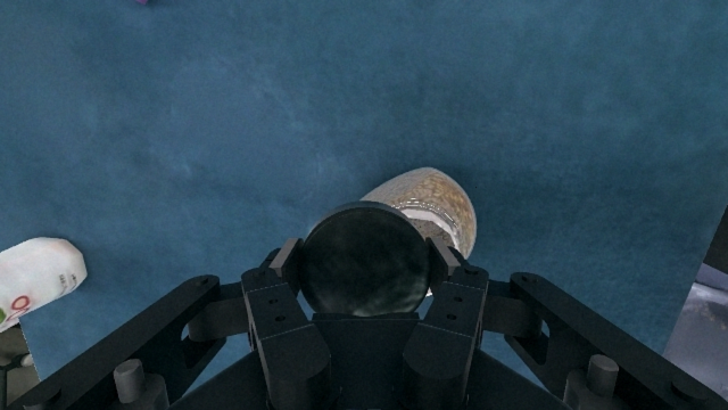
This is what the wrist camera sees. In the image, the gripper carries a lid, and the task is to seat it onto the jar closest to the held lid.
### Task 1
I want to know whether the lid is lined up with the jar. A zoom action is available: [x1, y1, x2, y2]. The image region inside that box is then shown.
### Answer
[180, 60, 520, 400]
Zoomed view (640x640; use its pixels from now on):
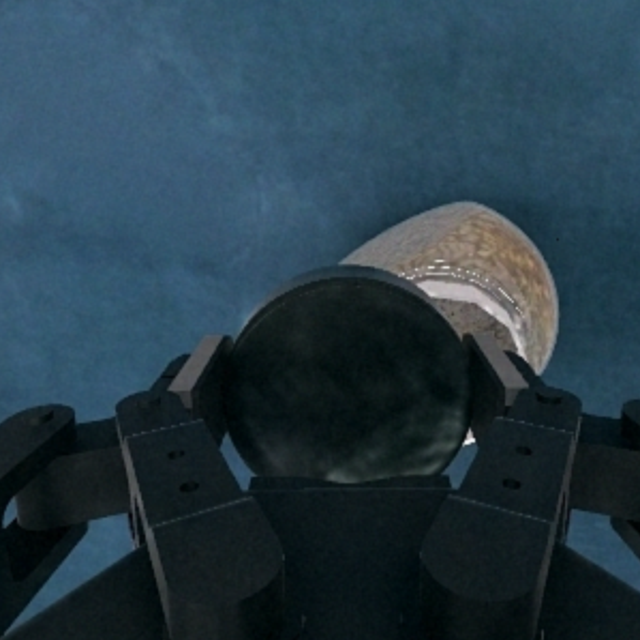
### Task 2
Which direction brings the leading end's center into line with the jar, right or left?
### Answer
right
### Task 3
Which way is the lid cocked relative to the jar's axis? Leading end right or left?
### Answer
left
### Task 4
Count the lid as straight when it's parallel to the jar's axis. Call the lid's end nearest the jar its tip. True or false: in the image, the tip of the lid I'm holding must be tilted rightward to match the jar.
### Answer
True
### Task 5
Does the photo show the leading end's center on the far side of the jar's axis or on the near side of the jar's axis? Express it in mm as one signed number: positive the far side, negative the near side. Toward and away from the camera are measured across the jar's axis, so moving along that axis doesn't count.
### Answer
-13.7
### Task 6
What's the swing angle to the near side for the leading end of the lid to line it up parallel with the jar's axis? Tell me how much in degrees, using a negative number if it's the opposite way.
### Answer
4
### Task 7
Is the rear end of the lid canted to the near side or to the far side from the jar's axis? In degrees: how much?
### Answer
near side, 4°
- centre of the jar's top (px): [439, 375]
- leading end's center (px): [347, 377]
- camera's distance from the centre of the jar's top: 19.0 cm
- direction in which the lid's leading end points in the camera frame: [-0.01, -0.23, 0.97]
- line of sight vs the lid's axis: 24°
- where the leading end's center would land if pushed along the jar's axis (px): [356, 333]
